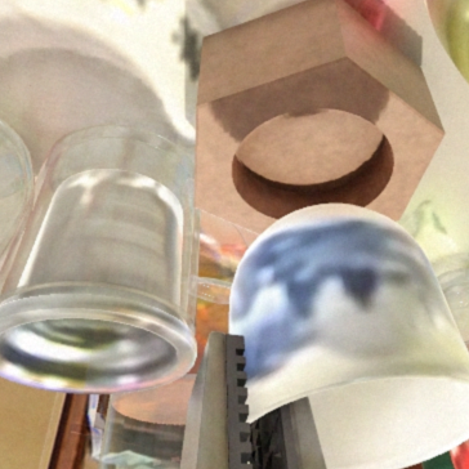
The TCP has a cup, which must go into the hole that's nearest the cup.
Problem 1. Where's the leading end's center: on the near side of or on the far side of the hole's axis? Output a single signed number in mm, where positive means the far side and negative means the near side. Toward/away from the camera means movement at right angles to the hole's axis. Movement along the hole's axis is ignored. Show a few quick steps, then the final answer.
Leading end at (323, 248), hole at (313, 173)
Gap along the axis ≈ 44.9 mm
Pushed straight in, it lands at (312, 148)
Its miss has a component of 25.2 px to the near side
Scale that way ≈ 1.91 px/mm
Offset = 25.2 / 1.91 = 13.2 mm
Answer: -13.2
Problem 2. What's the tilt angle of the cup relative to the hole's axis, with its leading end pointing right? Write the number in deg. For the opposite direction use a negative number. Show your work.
Leading end at (323, 248)
50 mm back along its center line: (354, 407)
If it were straight, that would be at (343, 414)
The difference has a component of 11.8 px right
At about 4.12 px/mm, that's 11.8 / 4.12 = 2.9 mm
Its tail end leans asin(2.9 / 50) = 3° that way, so its leading end points left
Answer: -3
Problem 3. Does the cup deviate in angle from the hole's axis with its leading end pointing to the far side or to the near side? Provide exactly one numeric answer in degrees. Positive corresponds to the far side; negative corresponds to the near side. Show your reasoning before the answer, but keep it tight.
Leading end at (323, 248)
50 mm back along its center line: (354, 407)
If it were straight, that would be at (343, 414)
The difference has a component of 5.1 px to the near side
At about 1.28 px/mm, that's 5.1 / 1.28 = 4.0 mm
Its tail end leans asin(4.0 / 50) = 5° that way, so its leading end points to the far side
Answer: 5
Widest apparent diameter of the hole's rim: 163 px
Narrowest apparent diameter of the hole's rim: 113 px
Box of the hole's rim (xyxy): [232, 108, 393, 223]
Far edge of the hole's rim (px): (319, 222)
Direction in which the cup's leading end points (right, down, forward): [-0.15, -0.72, 0.67]
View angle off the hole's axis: 46°
